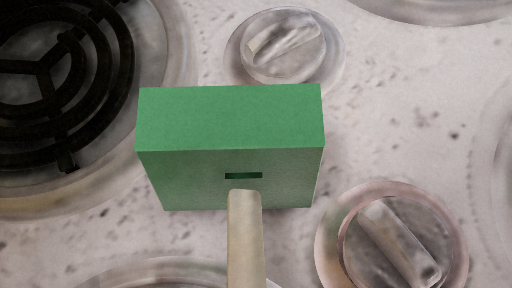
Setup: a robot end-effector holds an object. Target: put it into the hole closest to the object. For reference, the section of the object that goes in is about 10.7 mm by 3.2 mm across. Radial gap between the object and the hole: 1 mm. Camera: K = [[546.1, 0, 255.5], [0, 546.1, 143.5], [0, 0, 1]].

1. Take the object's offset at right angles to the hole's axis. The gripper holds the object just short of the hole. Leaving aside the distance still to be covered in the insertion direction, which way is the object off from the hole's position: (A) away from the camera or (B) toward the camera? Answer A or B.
B

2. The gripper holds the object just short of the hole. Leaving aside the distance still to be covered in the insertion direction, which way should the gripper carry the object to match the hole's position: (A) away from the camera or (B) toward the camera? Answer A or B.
A

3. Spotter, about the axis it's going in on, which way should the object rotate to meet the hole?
Counterclockwise

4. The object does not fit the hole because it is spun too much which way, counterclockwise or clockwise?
clockwise

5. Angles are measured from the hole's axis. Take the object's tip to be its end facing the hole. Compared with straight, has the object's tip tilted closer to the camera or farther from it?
Farther from the camera.
